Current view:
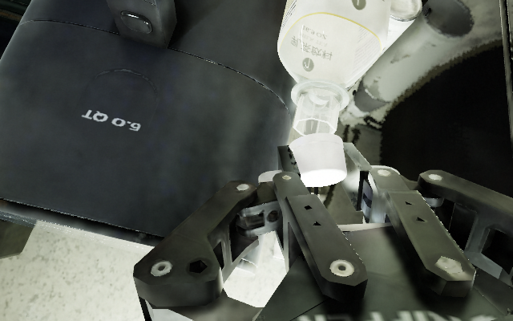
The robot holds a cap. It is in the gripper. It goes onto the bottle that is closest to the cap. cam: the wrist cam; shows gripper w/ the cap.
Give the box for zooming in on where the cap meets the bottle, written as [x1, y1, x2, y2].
[270, 100, 380, 210]
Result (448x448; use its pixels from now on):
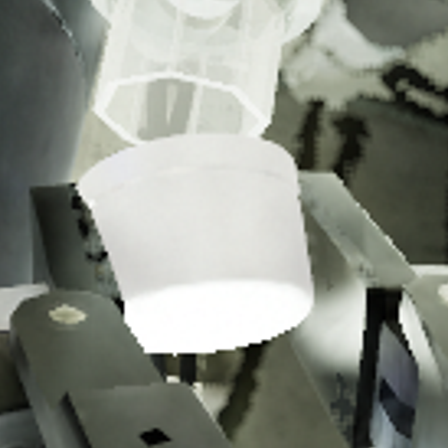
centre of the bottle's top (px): (179, 116)
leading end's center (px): (183, 183)
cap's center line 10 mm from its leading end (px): (192, 251)
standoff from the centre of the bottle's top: 9 mm
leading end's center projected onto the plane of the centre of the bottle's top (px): (193, 126)

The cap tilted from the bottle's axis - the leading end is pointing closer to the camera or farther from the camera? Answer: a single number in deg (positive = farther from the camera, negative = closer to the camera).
1

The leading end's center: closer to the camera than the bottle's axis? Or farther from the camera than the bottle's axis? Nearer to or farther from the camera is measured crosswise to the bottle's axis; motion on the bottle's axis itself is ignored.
farther

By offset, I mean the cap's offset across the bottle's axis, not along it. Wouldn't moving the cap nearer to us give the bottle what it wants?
Yes

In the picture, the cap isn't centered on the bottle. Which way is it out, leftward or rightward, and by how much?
Rightward, 2 mm

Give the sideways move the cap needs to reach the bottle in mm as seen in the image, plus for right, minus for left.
-2 mm
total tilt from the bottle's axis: 15°
